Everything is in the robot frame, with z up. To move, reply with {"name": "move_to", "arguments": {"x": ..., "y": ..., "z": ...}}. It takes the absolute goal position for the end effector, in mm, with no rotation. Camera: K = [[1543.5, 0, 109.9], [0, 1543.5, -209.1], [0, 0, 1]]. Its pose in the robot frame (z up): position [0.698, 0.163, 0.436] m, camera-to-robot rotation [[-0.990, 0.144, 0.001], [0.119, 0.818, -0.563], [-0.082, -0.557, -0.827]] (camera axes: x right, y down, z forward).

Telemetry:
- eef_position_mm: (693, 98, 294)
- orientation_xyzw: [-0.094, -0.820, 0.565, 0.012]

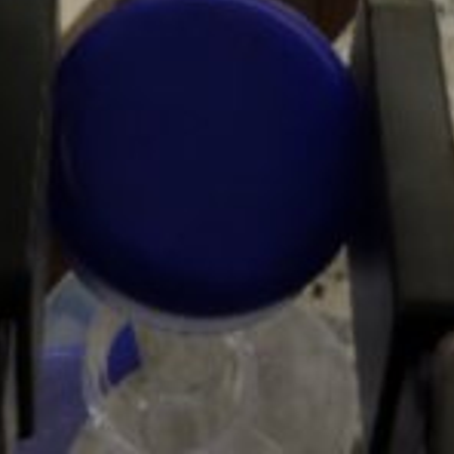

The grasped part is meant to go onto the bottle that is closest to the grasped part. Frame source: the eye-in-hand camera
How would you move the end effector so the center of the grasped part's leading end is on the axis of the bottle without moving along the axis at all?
{"name": "move_to", "arguments": {"x": 700, "y": 86, "z": 294}}

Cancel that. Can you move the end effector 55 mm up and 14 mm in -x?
{"name": "move_to", "arguments": {"x": 679, "y": 98, "z": 349}}
